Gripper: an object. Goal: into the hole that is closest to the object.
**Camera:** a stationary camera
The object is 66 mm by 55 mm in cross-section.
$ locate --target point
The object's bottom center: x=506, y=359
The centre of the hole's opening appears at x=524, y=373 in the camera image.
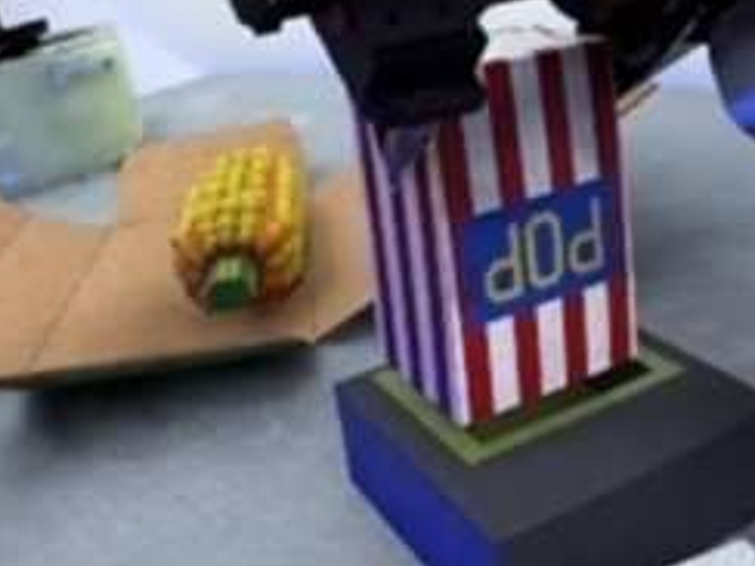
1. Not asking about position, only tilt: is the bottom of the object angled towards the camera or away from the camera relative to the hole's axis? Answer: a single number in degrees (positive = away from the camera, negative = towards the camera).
-0.4

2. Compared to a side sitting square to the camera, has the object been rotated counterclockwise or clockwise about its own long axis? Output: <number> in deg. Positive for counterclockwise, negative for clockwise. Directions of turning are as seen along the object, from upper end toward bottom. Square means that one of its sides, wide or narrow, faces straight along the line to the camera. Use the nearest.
30.9

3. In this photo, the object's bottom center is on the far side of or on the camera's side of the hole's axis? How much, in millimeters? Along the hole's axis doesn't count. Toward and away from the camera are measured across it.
7.1 mm to the camera's side
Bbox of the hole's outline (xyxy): [398, 316, 655, 445]
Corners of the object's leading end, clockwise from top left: x=380, y=360, x=540, y=304, x=637, y=356, x=462, y=427
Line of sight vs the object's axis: 62.8°
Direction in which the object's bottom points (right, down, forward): [0.21, 0.92, 0.32]
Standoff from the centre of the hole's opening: 9.9 mm
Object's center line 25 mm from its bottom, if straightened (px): x=499, y=288
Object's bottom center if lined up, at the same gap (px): x=522, y=347
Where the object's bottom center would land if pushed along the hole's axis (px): x=508, y=385
